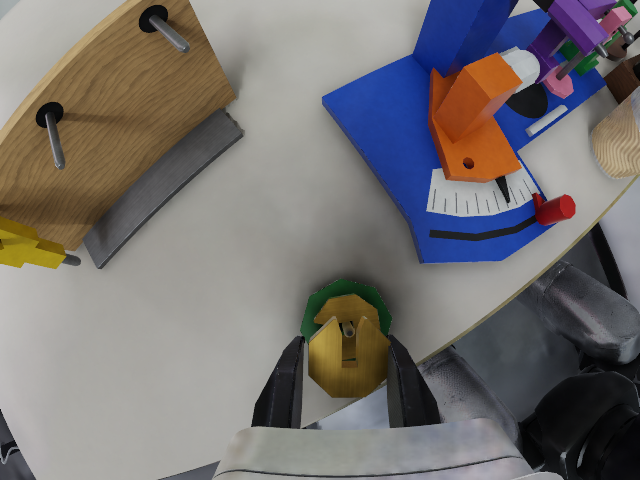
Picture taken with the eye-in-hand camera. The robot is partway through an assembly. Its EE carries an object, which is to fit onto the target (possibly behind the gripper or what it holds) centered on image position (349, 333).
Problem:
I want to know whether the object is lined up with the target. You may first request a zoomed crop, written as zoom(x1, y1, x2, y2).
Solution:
zoom(270, 280, 380, 390)
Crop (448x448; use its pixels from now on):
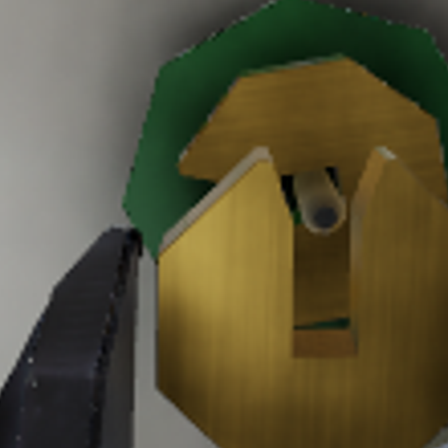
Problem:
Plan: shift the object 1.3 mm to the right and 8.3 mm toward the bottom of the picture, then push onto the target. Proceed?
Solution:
No. That move goes the wrong way. Shift the object 1.3 mm to the right and 8.3 mm toward the top of the picture. Then push it straight on.
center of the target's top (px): [324, 216]
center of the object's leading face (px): [318, 299]
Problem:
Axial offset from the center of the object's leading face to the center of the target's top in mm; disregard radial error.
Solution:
Can't tell exactly when looking along the axis: roughly 0 to 15 mm. A side view would help.
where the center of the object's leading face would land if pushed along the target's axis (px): [313, 281]
